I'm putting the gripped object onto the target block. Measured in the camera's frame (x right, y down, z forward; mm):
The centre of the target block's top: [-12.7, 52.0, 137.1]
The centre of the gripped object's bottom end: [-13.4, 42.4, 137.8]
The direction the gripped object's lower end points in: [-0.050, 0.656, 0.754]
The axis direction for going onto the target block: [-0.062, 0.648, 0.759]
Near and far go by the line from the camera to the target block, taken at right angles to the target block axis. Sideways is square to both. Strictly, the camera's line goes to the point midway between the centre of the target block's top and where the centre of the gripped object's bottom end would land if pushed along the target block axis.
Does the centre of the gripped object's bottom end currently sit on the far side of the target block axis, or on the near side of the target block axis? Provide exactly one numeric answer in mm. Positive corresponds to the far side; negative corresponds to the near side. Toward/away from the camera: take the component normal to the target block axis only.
7.9

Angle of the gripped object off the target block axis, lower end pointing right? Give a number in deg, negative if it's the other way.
1

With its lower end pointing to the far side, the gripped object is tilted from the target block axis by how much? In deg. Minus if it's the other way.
-1
